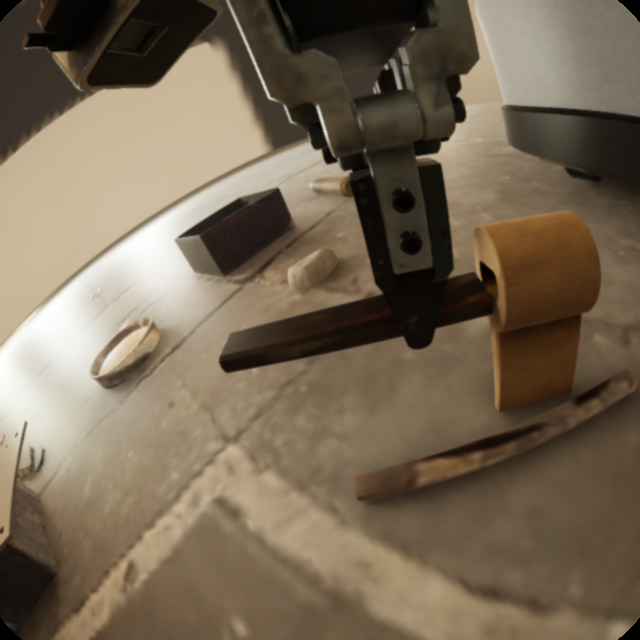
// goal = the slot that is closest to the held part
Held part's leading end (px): [482, 291]
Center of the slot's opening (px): [488, 279]
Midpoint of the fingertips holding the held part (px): [415, 329]
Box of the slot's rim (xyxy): [479, 260, 498, 300]
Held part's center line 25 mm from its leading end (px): [416, 308]
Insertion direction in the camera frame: [0.92, -0.19, -0.33]
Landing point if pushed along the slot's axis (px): [488, 290]
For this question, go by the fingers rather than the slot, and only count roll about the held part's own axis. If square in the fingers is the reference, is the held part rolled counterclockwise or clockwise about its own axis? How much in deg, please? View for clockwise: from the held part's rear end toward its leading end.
Clockwise, 1 degree
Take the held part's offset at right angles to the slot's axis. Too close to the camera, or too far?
Too far.
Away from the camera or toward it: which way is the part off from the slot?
away
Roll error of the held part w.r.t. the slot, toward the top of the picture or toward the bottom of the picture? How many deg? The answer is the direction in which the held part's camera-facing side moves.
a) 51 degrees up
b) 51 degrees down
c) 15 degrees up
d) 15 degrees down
d
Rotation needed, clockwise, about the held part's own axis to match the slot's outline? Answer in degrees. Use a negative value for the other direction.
-15
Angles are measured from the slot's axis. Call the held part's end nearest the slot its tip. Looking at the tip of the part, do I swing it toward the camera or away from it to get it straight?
Toward
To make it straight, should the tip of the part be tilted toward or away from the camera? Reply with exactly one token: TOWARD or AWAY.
TOWARD
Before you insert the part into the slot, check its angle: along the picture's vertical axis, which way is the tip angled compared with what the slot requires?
Up
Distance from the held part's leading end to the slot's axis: 4.8 mm
